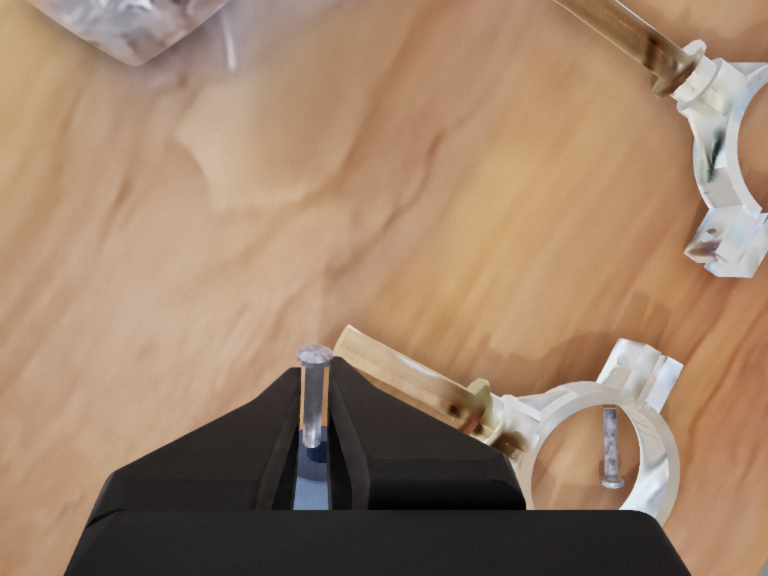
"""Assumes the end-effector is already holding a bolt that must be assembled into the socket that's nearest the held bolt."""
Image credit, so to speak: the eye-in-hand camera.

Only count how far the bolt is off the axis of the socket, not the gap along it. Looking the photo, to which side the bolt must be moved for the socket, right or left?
Right
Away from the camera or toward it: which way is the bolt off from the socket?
toward
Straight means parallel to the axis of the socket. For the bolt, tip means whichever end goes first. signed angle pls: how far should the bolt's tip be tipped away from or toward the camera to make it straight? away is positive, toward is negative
-2°
